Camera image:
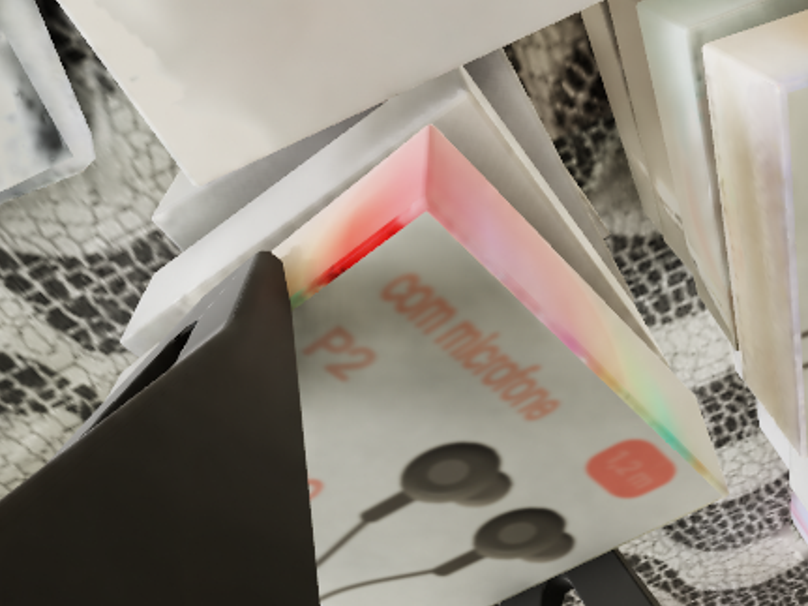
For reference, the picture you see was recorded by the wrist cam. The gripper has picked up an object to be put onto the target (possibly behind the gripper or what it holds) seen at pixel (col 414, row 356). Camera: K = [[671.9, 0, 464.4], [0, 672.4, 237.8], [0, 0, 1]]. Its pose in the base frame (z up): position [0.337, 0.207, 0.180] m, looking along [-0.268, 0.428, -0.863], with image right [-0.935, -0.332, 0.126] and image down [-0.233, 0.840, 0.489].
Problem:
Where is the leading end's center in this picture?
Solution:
[416, 382]

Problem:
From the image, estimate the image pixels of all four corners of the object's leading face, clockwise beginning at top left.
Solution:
[121, 370], [430, 117], [695, 394], [408, 545]

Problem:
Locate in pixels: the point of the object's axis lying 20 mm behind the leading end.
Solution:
[411, 475]

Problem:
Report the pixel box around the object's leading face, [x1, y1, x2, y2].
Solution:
[121, 117, 695, 545]

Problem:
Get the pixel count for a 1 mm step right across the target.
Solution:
5.2

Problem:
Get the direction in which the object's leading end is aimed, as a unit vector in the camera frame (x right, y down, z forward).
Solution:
[-0.02, -0.56, 0.83]

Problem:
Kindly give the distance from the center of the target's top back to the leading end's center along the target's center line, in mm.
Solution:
7.2 mm

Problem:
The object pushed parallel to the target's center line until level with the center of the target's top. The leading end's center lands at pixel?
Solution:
[414, 357]

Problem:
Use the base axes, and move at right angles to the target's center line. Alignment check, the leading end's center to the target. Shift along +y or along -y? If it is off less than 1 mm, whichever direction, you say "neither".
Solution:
neither

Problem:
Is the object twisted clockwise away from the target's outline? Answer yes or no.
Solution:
No

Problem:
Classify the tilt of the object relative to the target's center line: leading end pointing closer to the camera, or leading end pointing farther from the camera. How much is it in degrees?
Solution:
closer, 5°

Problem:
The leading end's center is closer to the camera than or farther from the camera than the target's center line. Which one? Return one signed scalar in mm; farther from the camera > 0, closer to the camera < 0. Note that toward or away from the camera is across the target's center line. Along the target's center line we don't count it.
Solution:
+0.2

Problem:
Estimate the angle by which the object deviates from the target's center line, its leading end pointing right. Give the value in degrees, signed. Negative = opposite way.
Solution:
+6

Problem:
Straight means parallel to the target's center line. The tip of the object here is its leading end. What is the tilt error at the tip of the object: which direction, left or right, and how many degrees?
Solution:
Right, 6°

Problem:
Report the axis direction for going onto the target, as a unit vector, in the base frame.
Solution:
[0.00, 0.00, -1.00]

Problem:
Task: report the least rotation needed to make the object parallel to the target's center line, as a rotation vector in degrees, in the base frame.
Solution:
[6, -4, 0]
